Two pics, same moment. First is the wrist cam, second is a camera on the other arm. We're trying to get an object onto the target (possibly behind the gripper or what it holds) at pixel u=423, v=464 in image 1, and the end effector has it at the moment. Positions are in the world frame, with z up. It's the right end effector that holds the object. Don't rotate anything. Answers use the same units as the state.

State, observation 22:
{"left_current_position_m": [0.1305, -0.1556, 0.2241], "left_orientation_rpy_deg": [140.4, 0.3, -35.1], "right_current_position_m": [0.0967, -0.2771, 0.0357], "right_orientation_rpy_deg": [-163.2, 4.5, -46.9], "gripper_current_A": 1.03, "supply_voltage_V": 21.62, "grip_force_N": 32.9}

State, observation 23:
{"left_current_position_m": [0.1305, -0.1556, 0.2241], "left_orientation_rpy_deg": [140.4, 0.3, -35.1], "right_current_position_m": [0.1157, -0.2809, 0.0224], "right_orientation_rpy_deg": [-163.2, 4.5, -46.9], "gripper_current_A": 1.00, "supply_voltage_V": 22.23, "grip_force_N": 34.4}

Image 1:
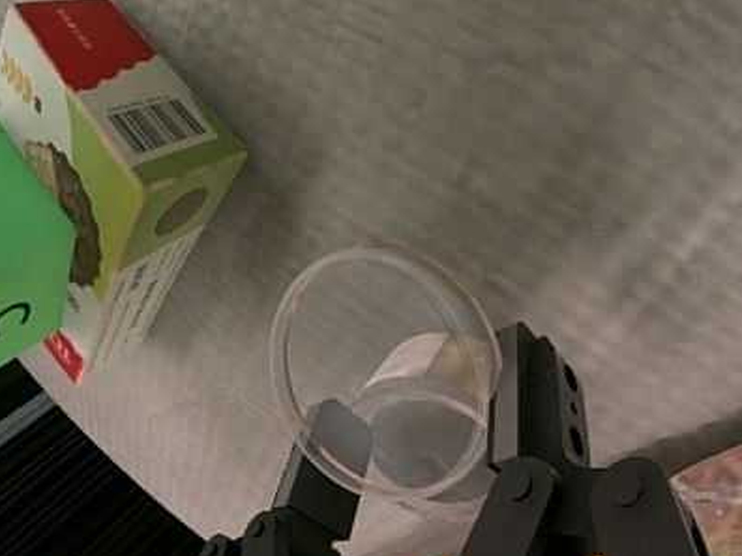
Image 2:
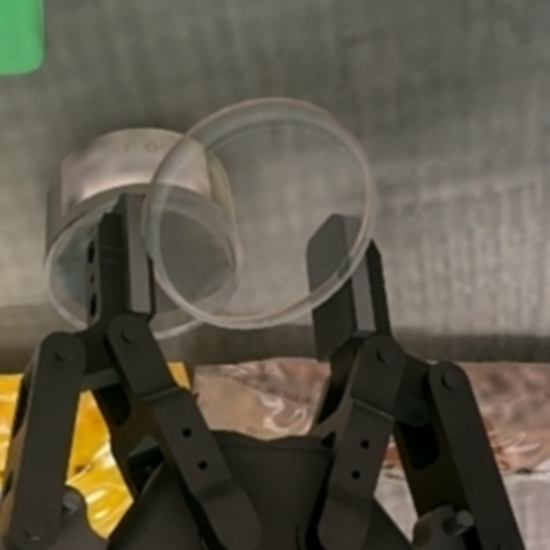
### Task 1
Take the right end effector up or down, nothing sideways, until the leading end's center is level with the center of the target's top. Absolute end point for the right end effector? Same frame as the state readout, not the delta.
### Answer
[0.1157, -0.2809, 0.0103]
